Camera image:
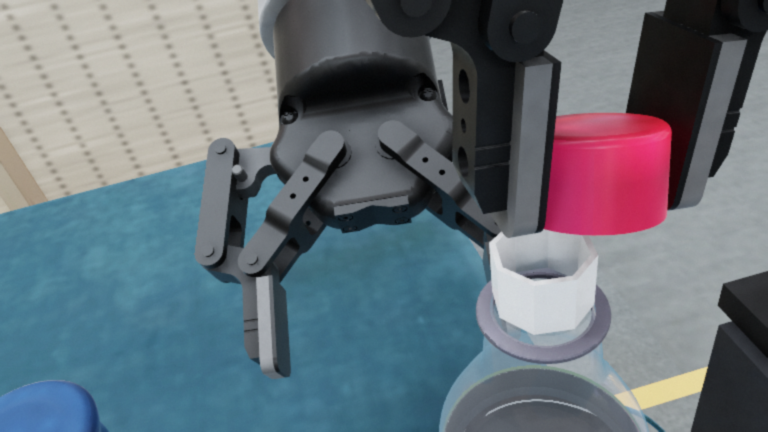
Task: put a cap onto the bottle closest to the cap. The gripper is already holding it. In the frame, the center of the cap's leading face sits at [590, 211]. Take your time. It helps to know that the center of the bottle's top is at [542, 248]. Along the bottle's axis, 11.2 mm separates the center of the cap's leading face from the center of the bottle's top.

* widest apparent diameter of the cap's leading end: 147 px
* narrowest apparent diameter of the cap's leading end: 43 px
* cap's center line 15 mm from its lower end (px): [592, 143]
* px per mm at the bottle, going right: 4.5
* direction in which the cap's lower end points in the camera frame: [0.09, 0.95, 0.31]
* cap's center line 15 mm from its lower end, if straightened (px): [594, 152]
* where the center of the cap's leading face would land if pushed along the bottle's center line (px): [588, 250]

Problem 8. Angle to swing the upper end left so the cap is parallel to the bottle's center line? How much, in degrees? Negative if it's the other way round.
-2

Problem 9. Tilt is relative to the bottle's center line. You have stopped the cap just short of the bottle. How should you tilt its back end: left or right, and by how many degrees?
Right, 2°

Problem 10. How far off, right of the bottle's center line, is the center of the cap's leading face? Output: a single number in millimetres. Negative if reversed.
10.1

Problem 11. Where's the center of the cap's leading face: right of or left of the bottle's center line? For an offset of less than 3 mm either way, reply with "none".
right

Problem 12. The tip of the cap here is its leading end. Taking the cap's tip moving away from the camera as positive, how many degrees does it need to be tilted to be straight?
20°

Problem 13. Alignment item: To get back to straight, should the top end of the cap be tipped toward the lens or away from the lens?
The top end should be tipped 20° toward the lens.
